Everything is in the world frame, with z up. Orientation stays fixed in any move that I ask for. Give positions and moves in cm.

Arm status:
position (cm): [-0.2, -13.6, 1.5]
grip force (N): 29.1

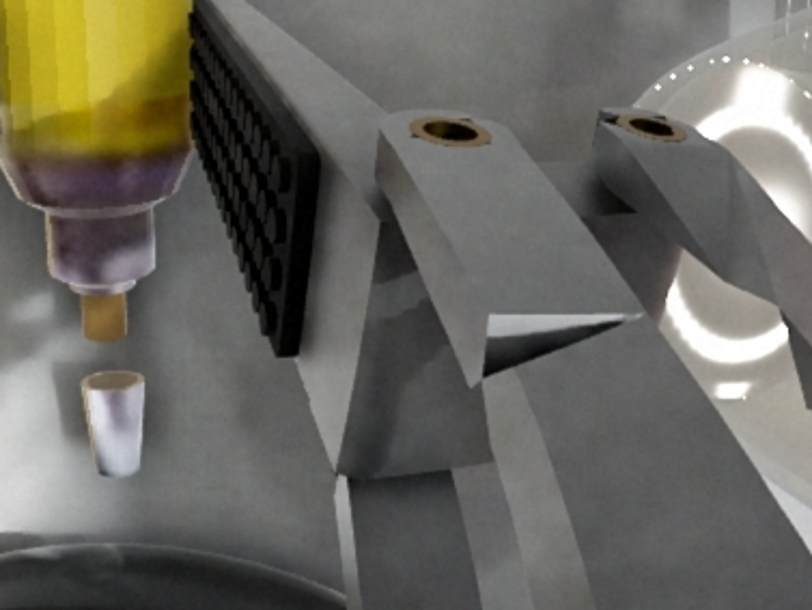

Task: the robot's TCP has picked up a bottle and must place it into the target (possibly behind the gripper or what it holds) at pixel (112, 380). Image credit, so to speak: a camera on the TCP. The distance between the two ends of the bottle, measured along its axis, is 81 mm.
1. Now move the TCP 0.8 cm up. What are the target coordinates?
[-0.2, -13.6, 2.3]
